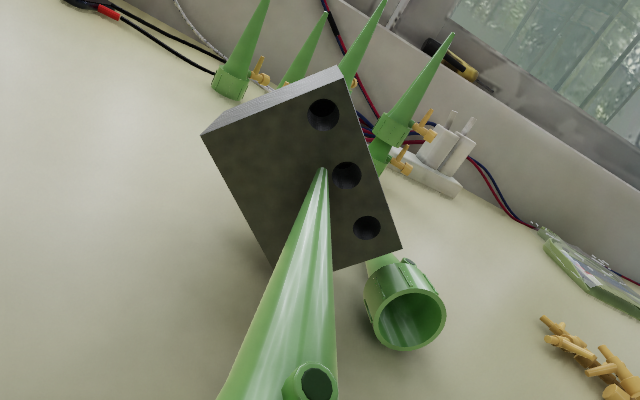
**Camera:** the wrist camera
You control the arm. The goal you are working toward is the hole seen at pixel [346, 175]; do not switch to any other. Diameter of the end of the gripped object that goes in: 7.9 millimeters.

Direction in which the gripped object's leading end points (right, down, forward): [0.10, -0.57, 0.81]
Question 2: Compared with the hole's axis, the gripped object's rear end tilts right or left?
Left
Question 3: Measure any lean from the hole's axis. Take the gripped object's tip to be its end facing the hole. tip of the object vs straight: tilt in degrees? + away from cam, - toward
-8°
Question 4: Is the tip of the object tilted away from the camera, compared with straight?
No
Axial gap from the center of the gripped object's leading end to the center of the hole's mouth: 2.3 mm
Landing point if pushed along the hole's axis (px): (322, 168)
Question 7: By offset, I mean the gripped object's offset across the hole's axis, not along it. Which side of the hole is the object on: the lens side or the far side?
the lens side
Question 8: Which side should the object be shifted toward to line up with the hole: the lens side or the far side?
the far side
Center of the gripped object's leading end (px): (322, 170)
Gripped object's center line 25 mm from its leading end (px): (314, 215)
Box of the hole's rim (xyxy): [331, 161, 361, 189]
